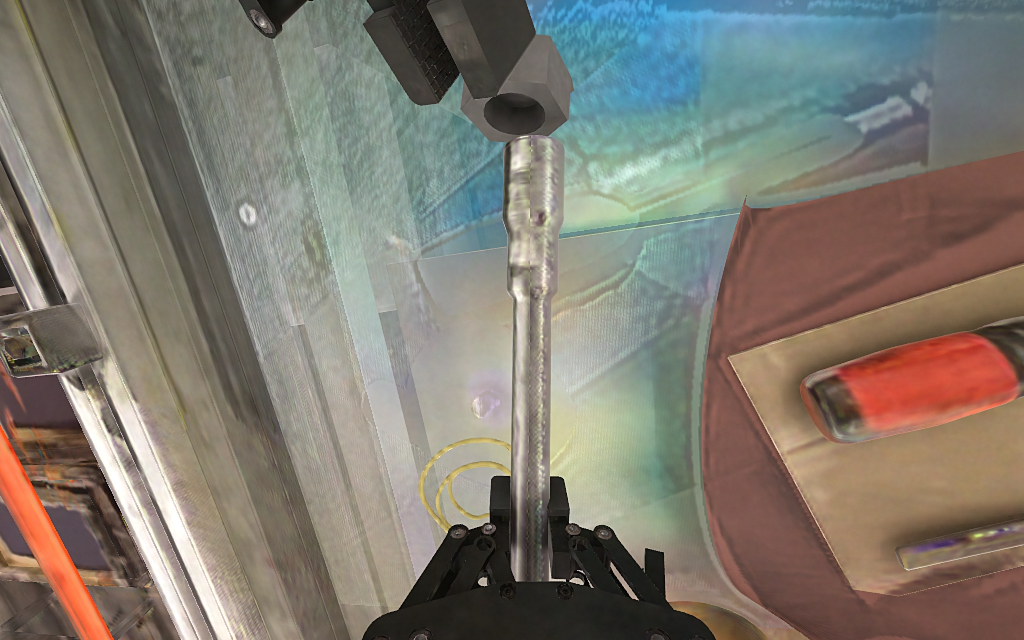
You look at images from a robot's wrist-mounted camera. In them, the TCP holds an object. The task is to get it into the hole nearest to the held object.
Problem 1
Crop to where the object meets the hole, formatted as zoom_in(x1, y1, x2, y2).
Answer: zoom_in(360, 20, 730, 390)
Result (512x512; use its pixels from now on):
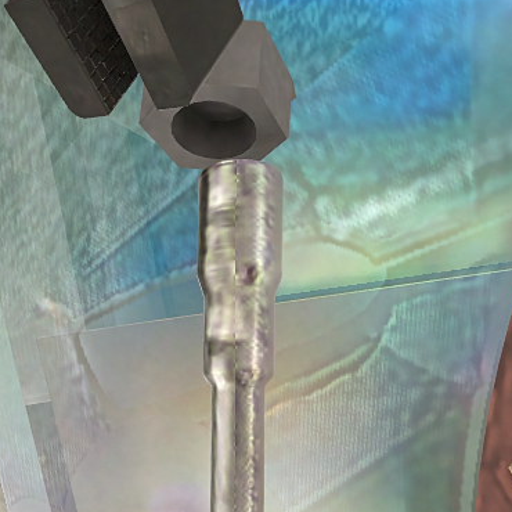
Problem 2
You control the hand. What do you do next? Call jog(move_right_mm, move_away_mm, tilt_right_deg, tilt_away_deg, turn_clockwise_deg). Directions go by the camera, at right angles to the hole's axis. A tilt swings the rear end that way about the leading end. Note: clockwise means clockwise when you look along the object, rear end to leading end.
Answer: jog(-8.9, 2.3, -4, -8, 0)
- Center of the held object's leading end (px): (240, 178)
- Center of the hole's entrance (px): (213, 132)
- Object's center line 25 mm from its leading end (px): (239, 264)
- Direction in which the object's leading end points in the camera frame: [0.01, -1.00, 0.06]
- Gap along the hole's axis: 15.6 mm
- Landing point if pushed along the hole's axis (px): (244, 129)
